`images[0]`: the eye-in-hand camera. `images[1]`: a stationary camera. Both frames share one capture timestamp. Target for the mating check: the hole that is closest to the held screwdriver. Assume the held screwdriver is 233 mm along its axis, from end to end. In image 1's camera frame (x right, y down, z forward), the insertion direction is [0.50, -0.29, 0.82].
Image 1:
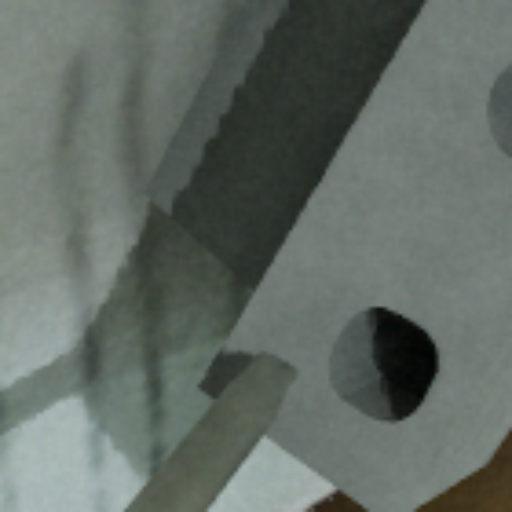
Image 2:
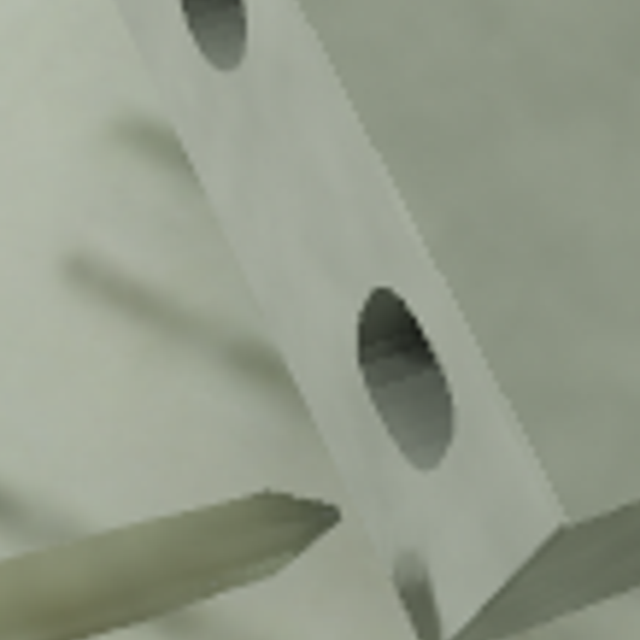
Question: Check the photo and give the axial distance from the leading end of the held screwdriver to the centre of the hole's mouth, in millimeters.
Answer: 4.4 mm
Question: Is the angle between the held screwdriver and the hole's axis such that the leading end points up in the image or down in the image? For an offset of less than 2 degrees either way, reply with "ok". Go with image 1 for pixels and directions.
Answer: up
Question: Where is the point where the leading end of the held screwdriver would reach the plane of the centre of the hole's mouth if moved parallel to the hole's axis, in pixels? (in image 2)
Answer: [399, 492]
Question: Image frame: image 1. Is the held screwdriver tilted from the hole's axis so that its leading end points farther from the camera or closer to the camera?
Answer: farther
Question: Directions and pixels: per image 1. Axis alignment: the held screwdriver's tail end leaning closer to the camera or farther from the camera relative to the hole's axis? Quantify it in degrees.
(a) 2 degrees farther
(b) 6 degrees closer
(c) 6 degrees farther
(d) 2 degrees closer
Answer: b
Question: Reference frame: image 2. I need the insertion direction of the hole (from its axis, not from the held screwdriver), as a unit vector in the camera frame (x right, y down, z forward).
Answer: [0.91, -0.26, 0.31]
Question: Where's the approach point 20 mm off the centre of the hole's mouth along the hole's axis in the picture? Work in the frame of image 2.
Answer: [98, 481]
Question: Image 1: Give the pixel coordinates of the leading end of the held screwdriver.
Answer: [282, 363]
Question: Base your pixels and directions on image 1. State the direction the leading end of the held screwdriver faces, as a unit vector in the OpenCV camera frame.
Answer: [0.35, -0.40, 0.85]
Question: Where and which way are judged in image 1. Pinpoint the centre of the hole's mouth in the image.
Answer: [382, 365]
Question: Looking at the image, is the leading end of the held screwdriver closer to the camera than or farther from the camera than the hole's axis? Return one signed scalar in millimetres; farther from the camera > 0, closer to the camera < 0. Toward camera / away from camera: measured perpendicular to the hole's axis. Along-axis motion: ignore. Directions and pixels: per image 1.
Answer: 7.8
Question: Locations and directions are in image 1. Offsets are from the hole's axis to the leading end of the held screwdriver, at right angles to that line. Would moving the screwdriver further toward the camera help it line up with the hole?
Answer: Yes
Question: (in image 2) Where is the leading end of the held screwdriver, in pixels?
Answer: [337, 514]
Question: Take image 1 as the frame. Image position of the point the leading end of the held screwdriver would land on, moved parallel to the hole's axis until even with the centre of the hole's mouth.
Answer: [298, 356]
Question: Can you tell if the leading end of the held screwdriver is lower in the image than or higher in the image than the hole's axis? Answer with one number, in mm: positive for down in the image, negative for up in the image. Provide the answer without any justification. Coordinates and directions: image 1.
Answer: -4.4
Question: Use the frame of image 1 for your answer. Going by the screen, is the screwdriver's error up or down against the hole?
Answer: The error is up on the screen.
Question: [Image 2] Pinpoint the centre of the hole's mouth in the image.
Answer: [403, 380]
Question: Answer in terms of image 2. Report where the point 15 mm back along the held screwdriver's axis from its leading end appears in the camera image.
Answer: [127, 575]
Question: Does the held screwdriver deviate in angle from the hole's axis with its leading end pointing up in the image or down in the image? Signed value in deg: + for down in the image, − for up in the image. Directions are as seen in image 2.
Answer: 3
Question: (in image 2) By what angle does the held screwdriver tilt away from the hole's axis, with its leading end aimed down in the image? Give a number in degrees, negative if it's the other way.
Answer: 3
